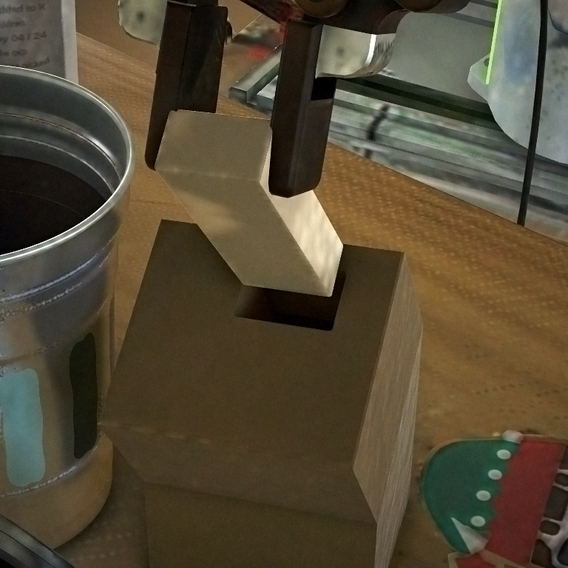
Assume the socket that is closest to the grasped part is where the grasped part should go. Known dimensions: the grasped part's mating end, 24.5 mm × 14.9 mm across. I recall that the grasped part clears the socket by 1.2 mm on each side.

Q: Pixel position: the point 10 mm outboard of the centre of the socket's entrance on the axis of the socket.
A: [282, 276]

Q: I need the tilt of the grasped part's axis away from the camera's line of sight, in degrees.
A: 24

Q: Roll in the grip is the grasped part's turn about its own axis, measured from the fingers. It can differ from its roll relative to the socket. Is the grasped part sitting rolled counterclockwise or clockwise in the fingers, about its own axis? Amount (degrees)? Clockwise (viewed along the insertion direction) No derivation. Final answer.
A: 5 deg counterclockwise

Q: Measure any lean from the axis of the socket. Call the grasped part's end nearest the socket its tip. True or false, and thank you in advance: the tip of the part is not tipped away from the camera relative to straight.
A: False

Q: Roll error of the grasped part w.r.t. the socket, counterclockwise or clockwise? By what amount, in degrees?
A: 0 deg

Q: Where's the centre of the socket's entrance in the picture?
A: [289, 293]

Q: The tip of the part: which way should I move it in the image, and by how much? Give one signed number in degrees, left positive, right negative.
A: 5°

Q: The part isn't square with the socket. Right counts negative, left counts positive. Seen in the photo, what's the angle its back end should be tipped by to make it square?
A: -5°

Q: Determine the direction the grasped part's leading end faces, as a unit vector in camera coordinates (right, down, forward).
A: [0.23, 0.33, 0.91]

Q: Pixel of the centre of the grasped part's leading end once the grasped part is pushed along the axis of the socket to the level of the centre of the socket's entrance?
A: [295, 271]

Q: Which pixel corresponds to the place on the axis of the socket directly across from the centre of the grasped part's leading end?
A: [287, 288]

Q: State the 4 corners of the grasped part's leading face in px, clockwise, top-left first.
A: [255, 232], [344, 244], [332, 298], [242, 285]

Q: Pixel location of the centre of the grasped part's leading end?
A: [293, 265]

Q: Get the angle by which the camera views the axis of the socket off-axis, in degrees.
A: 28

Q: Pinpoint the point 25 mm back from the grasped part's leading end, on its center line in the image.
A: [269, 229]

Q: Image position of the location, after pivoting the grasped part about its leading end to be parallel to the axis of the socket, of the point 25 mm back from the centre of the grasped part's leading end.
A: [274, 219]

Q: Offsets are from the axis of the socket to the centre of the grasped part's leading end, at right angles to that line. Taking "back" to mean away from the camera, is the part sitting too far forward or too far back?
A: too far back

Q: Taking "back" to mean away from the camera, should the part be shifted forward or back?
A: forward

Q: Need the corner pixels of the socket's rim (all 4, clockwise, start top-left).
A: [249, 257], [347, 271], [332, 331], [232, 316]
